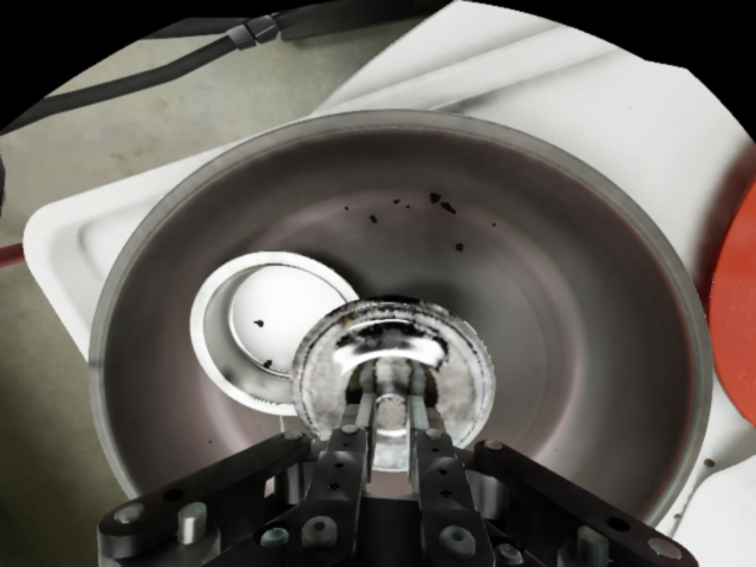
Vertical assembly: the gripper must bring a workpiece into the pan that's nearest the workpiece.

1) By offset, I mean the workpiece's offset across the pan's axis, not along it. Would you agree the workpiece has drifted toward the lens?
Yes
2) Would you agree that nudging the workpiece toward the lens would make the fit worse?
Yes
